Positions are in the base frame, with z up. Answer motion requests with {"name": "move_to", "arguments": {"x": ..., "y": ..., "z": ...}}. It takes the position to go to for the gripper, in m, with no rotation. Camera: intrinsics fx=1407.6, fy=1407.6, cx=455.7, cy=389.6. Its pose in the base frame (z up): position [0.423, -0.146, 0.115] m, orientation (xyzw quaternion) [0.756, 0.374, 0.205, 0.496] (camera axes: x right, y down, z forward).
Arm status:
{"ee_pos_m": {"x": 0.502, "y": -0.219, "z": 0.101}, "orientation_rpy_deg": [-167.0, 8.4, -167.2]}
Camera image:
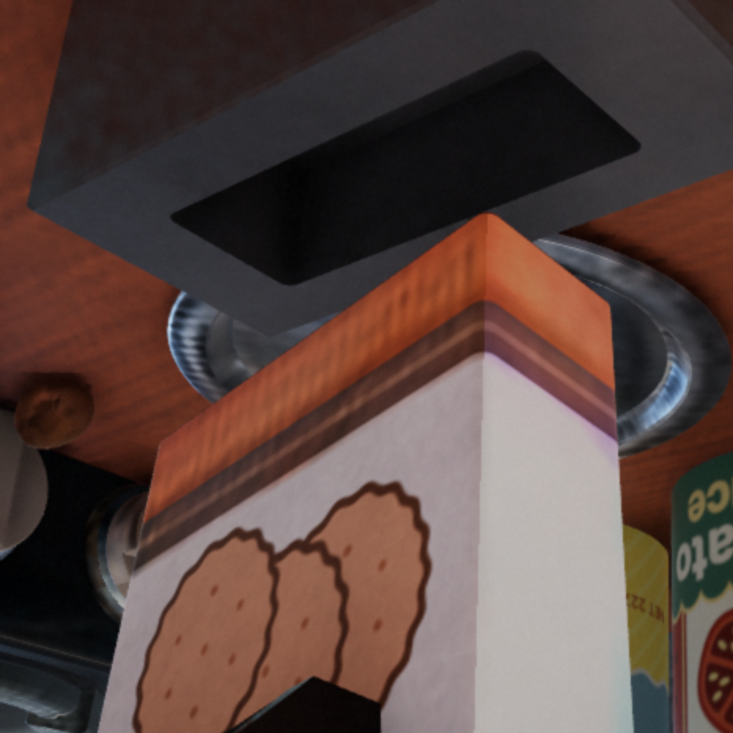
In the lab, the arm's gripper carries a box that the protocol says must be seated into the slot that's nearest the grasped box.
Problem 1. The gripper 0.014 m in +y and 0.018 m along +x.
{"name": "move_to", "arguments": {"x": 0.520, "y": -0.205, "z": 0.101}}
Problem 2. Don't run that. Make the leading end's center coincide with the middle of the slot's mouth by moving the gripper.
{"name": "move_to", "arguments": {"x": 0.501, "y": -0.217, "z": 0.080}}
